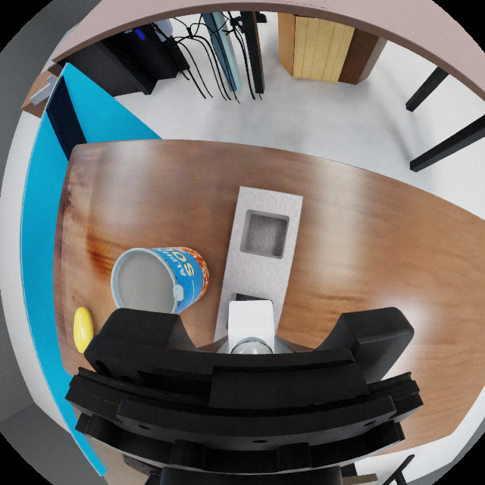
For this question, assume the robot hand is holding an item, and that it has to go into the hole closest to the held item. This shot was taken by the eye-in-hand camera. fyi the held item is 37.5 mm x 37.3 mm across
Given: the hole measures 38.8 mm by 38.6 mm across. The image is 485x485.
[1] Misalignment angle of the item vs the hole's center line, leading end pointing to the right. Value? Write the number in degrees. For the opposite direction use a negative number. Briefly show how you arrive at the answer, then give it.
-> Leading end at (251, 319)
50 mm back along its center line: (251, 346)
If it were straight, that would be at (242, 344)
The difference has a component of 9.0 px to the right
At about 1.46 px/mm, that's 9.0 / 1.46 = 6.2 mm
Its tail end leans asin(6.2 / 50) = 7° that way, so its leading end points to the left
=> -7

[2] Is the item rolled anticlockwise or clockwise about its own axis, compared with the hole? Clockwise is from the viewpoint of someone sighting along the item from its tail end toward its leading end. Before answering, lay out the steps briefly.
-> Across its leading end, its midline runs from (230, 319) to (271, 318)
Matched to the hole, that would run from (230, 315) to (271, 322)
So it's rolled about 12° anticlockwise
=> Anticlockwise

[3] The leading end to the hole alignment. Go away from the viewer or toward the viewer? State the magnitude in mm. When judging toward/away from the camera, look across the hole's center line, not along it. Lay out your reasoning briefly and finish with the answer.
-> Leading end at (251, 319), hole at (249, 315)
Gap along the axis ≈ 3.5 mm
Pushed straight in, it lands at (251, 318)
Its miss has a component of 1.3 px away from the viewer
Scale that way ≈ 1.0 px/mm
Offset = 1.3 / 1.0 = 1.3 mm
=> 1.3 mm toward
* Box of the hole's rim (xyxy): [225, 291, 274, 338]
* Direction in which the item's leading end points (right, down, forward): [0.03, -0.03, 1.00]
